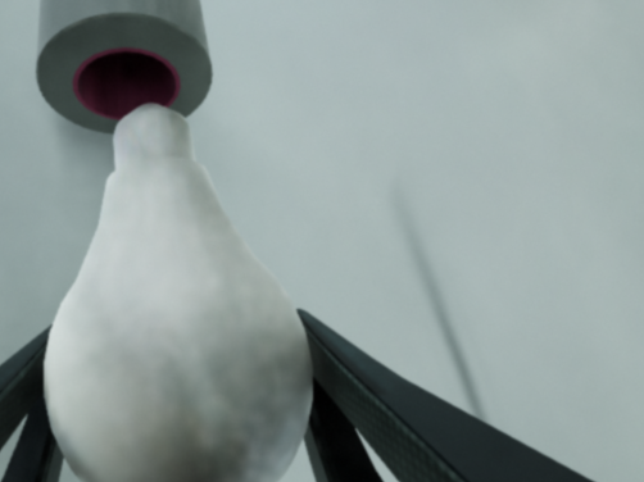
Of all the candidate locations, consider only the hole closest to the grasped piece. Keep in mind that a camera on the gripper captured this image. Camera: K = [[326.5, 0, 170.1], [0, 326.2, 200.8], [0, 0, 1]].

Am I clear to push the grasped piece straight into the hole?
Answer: Not yet. Move the grasped piece 7.2 mm left and 4.2 mm farther from the camera. Then guide it straight in.
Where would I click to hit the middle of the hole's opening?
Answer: (127, 89)
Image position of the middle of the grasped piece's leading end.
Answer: (149, 112)
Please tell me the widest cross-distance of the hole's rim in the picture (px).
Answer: 99 px
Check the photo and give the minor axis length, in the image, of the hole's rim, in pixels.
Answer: 66 px
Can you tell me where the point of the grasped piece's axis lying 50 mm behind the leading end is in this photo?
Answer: (166, 256)
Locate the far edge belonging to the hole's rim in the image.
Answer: (131, 118)
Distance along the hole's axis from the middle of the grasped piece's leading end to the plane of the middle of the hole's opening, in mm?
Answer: 13.5 mm
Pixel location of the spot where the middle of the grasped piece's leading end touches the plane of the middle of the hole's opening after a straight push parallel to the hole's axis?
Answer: (147, 80)
